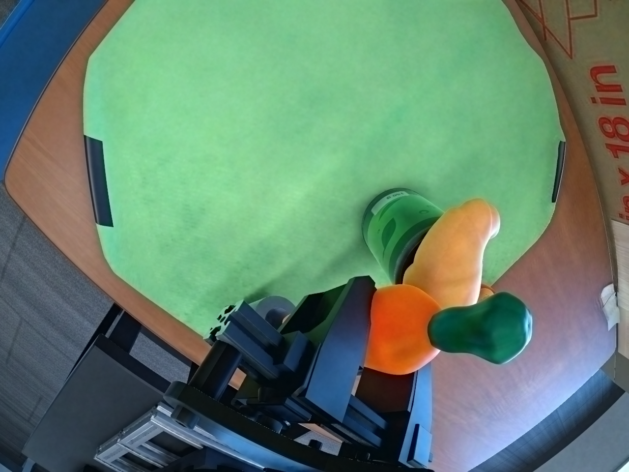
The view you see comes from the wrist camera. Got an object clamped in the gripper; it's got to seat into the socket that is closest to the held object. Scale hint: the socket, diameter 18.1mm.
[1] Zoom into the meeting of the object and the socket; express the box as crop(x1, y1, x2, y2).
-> crop(250, 270, 350, 370)
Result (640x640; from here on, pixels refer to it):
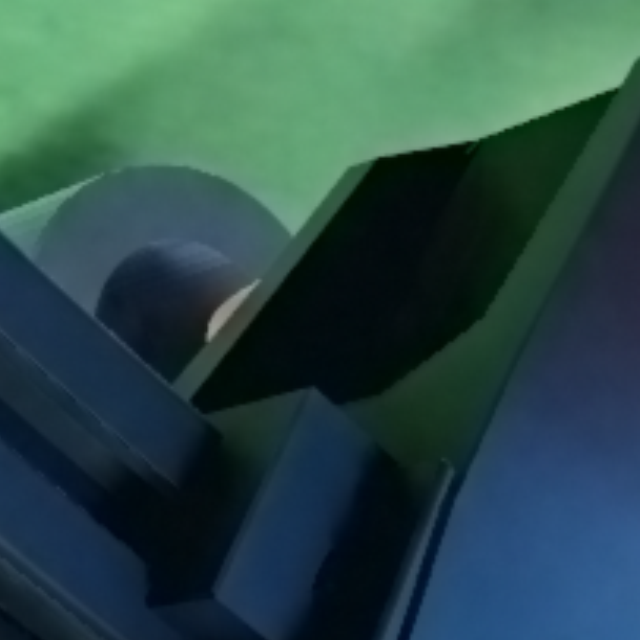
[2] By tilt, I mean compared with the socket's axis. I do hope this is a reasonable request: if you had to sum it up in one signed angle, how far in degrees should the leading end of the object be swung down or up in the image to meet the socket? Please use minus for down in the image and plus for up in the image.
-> -8.0°
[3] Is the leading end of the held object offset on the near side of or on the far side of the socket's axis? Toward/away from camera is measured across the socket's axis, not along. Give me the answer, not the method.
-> Far side
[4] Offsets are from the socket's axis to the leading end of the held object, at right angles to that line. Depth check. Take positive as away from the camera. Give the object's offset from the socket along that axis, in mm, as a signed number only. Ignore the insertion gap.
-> +3.3
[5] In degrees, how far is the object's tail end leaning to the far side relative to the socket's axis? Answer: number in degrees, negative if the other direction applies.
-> -10.3
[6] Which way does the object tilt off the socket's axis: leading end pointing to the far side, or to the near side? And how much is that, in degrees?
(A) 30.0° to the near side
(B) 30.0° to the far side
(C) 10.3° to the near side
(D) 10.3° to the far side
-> D
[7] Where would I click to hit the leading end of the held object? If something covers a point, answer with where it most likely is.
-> (233, 337)
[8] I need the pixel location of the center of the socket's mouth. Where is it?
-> (187, 347)
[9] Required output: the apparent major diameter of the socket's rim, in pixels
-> 220
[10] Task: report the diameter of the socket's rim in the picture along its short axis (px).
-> 180
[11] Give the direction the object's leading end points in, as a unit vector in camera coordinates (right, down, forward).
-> [-0.54, 0.21, 0.82]
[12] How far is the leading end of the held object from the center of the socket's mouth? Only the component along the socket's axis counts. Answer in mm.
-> 1.9 mm
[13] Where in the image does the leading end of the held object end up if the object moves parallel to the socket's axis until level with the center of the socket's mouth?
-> (220, 340)
